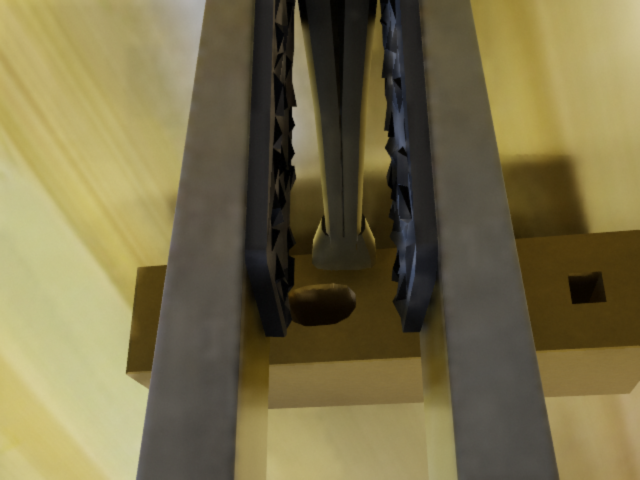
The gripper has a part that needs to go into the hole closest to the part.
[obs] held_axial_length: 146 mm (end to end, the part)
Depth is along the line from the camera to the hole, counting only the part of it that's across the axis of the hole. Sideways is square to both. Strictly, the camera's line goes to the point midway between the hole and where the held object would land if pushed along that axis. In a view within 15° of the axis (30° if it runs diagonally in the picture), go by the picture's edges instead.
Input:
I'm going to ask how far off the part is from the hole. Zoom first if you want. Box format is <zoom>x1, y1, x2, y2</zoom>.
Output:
<zoom>190, 70, 460, 340</zoom>
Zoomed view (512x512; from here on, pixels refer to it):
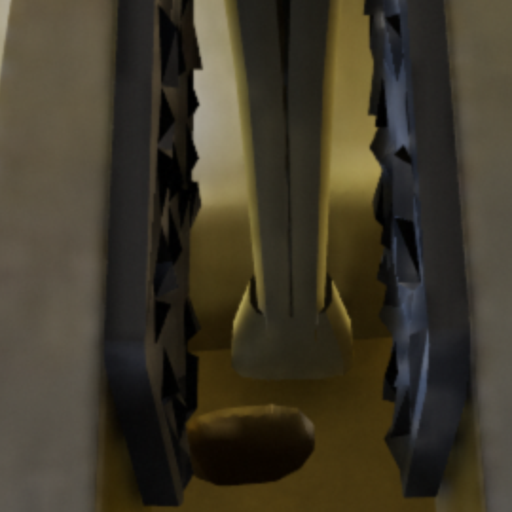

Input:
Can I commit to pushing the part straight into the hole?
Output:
No. Swing the part's back end 12° to the left and 9° toward the viewer, pivoting on its leading end. Move the part 7.9 mm to the left and 5.0 mm toward the viewer. Then guide it straight in.
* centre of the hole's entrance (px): [247, 444]
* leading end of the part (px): [292, 365]
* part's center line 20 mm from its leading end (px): [290, 244]
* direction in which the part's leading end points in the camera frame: [0.04, 0.61, 0.79]
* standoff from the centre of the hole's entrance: 3.4 mm
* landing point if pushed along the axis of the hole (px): [297, 377]
